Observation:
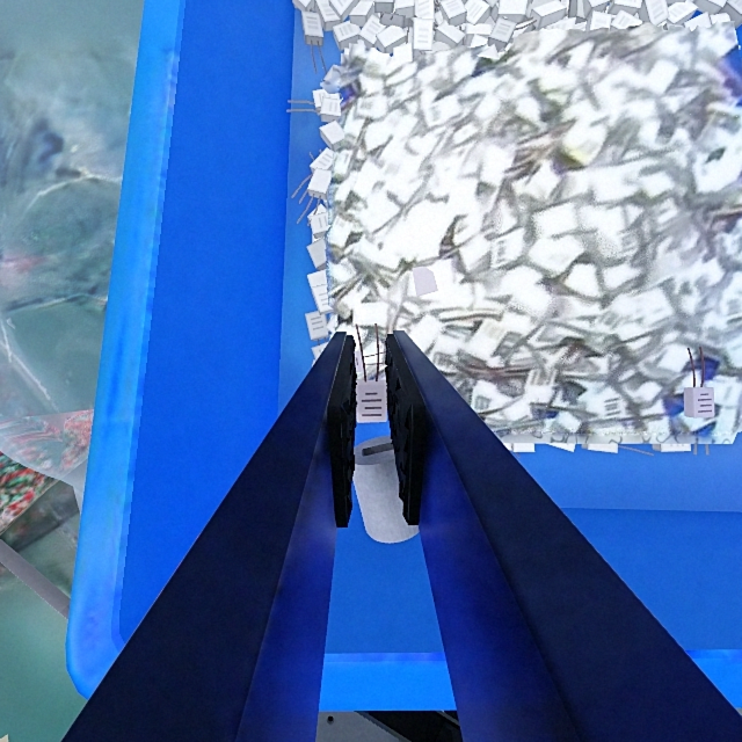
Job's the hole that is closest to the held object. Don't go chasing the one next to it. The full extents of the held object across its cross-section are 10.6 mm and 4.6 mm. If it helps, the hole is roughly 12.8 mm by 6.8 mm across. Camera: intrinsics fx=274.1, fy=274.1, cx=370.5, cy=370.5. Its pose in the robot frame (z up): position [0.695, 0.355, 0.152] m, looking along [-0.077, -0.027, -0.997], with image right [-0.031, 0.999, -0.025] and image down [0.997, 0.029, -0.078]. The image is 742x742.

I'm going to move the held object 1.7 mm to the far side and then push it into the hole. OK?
Not yet. Swing the held object's tail end 11 deg left and 14 deg to the far side, pivoting on its leading end. Then make that move, and push it straight in.
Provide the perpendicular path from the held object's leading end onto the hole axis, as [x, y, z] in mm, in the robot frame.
[-0.3, -0.1, -1.6]
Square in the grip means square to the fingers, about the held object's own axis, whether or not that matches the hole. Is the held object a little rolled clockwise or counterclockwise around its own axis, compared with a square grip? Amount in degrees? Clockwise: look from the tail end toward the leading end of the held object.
0 deg
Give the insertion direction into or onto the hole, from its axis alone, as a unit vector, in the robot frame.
[0.95, 0.25, -0.21]
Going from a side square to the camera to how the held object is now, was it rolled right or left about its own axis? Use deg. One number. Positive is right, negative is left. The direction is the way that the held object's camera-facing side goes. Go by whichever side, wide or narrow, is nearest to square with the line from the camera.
1
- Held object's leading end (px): [371, 419]
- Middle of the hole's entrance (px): [378, 448]
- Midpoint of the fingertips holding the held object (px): [370, 369]
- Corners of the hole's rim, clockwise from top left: [362, 449], [394, 441], [397, 448], [361, 456]
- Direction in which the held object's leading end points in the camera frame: [0.02, 0.94, 0.35]
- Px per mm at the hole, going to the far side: 1.1
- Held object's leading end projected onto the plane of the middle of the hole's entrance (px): [379, 450]
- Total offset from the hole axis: 1.7 mm
